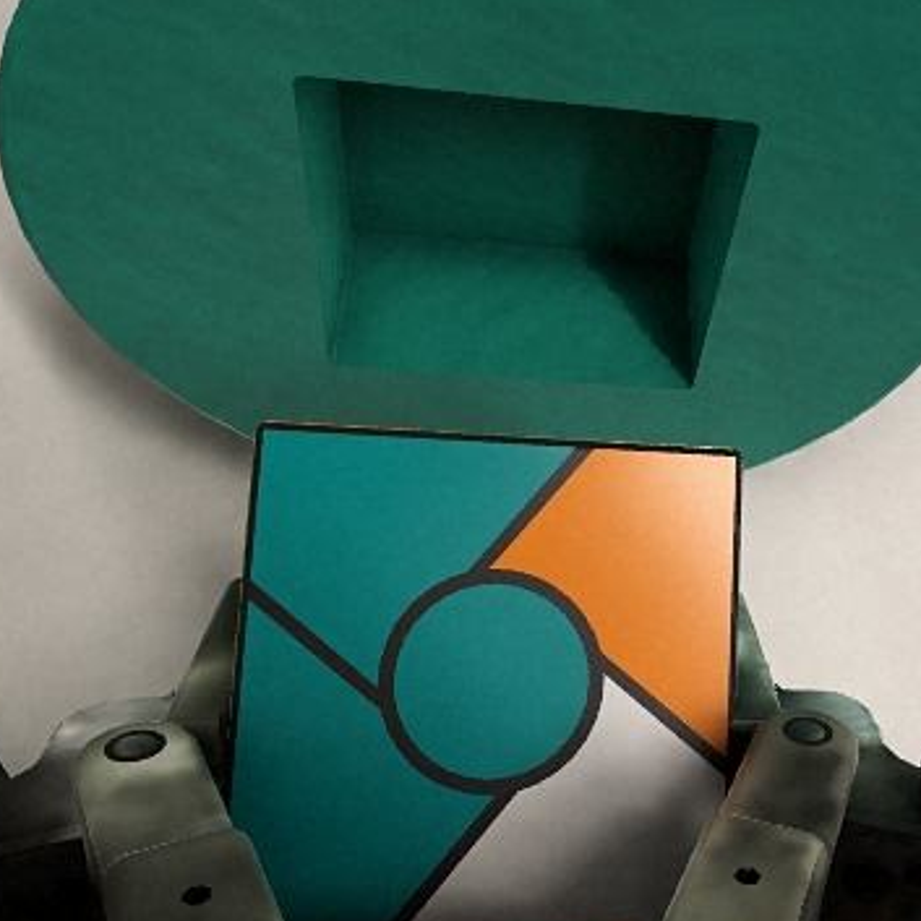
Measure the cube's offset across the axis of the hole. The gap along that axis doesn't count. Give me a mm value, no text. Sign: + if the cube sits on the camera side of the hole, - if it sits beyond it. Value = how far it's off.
-3.7

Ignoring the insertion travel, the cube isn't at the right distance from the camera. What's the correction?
Bring it closer to the camera.

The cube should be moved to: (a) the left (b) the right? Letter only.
b

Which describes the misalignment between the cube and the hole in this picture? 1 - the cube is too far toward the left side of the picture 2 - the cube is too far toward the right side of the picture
1

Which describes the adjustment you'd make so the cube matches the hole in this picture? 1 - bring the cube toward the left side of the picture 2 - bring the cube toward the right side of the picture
2

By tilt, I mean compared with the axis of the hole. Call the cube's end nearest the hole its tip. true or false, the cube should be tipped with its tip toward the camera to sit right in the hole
false
